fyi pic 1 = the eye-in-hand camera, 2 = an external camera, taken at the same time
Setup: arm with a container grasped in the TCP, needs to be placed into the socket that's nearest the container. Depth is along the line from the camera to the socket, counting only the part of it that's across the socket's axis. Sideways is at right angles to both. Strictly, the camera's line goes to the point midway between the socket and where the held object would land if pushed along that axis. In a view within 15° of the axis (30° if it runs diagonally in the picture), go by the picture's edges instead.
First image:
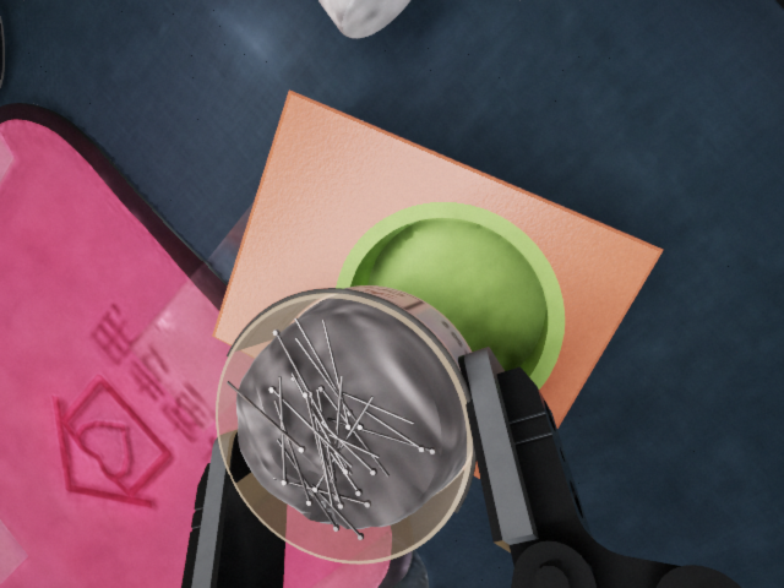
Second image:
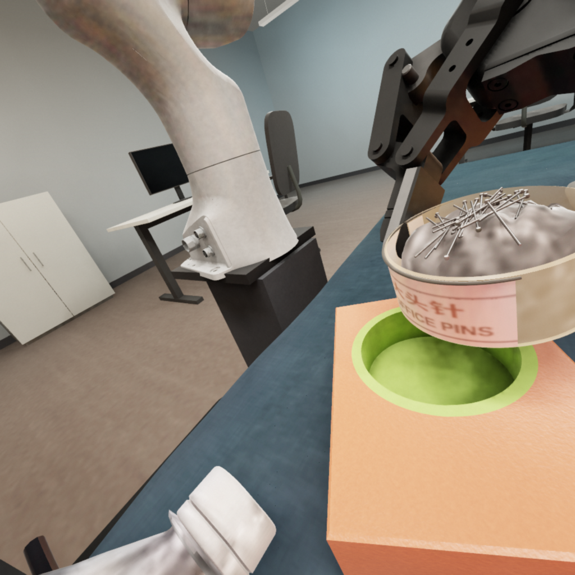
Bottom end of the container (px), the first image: (371, 397)
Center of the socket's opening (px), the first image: (441, 320)
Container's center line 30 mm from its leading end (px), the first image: (323, 439)
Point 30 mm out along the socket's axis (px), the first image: (421, 350)
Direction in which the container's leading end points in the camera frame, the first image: [0.28, -0.08, 0.96]
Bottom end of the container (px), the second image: (483, 288)
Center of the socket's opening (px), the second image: (431, 346)
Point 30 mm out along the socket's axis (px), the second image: (425, 288)
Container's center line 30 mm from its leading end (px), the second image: (475, 211)
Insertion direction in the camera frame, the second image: [0.30, 0.85, 0.43]
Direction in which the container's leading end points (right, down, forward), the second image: [0.40, 0.80, 0.45]
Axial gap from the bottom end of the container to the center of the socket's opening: 30.3 mm
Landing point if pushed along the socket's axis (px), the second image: (483, 351)
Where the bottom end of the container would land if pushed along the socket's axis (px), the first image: (400, 359)

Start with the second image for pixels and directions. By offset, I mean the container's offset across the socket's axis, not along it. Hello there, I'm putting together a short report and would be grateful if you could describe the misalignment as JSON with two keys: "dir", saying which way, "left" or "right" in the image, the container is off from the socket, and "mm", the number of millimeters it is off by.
{"dir": "right", "mm": 18.8}

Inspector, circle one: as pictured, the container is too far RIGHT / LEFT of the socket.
Right

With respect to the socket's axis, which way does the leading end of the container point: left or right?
Right

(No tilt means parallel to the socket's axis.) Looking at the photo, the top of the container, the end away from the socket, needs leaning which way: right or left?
right

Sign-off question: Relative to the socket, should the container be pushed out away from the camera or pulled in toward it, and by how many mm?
Out away from the camera, 1.4 mm

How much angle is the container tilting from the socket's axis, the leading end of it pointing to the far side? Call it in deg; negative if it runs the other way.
5

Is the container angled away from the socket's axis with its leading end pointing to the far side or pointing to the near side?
Far side

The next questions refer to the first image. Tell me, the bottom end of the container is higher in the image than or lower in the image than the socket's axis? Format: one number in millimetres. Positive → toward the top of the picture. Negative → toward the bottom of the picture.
-13.8

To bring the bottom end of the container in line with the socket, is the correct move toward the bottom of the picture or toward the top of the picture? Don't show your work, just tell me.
Up
